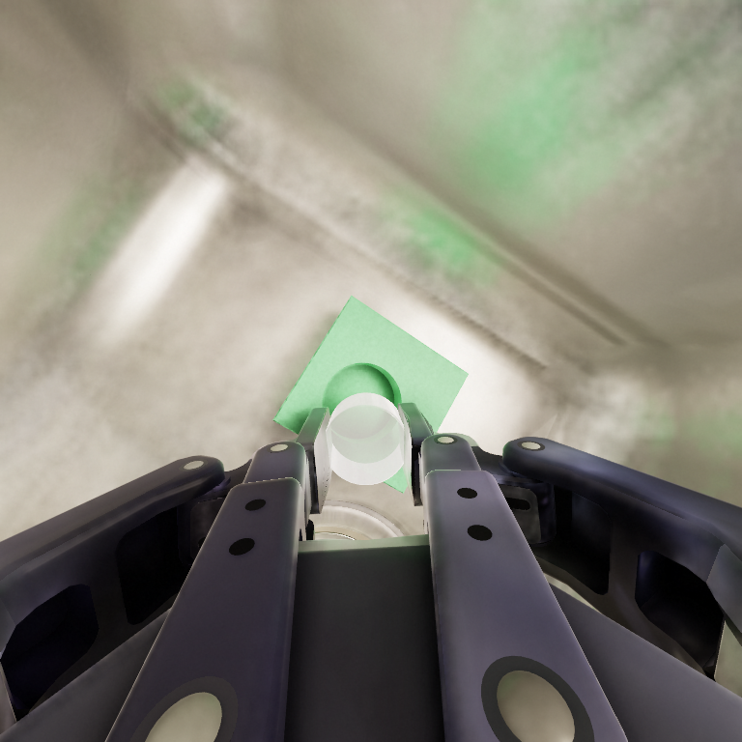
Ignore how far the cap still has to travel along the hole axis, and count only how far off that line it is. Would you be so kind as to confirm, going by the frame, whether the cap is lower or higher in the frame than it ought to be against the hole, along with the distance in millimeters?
Lower, 10 mm

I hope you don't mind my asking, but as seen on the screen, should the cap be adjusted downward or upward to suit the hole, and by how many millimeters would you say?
Upward, 10 mm

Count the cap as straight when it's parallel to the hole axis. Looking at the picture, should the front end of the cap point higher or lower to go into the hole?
lower

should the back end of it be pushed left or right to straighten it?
right

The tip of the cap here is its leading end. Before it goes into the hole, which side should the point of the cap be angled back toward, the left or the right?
It should be angled back toward the left.
